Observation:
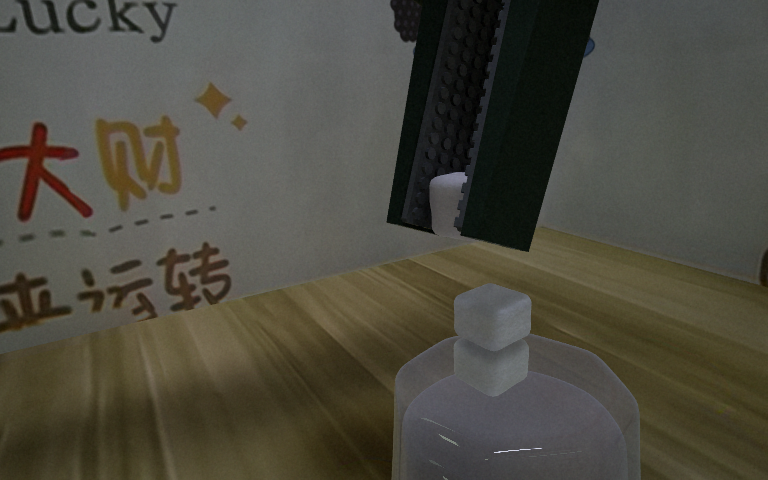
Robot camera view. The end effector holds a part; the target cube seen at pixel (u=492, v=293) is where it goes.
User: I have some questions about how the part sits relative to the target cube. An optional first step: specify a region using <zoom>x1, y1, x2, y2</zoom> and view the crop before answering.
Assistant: <zoom>370, 180, 560, 370</zoom>
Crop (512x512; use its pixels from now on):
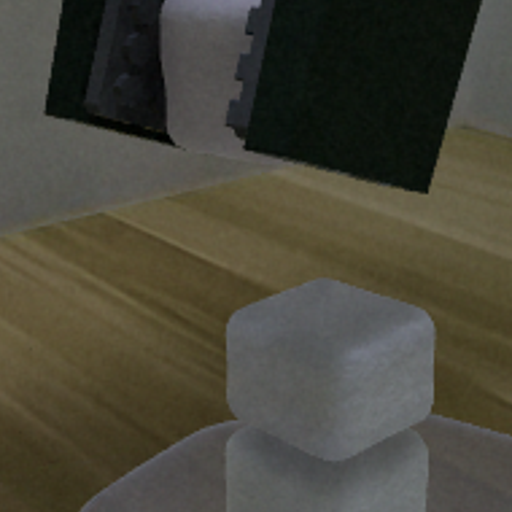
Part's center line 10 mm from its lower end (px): (255, 50)

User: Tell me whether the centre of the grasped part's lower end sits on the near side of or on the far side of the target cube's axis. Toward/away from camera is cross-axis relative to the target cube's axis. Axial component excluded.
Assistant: Far side

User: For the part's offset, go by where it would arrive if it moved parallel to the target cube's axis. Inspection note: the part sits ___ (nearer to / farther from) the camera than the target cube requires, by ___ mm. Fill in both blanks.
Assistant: Farther from, 2.6 mm
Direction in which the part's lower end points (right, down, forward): [0.09, 0.96, 0.27]
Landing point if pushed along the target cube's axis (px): (263, 296)

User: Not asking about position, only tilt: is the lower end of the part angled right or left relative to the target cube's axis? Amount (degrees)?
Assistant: Right, 2°

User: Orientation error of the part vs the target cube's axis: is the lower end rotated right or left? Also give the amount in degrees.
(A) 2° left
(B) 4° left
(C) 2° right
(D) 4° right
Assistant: C
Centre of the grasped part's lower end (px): (260, 148)
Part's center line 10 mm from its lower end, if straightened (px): (258, 50)
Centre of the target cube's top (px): (328, 306)

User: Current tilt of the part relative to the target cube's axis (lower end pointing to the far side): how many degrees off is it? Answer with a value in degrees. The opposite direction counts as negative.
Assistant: 0

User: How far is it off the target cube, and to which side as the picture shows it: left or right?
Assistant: 6.5 mm to the left
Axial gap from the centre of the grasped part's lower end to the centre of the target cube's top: 15.9 mm

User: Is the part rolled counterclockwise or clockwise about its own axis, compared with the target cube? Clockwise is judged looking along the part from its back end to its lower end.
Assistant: Counterclockwise
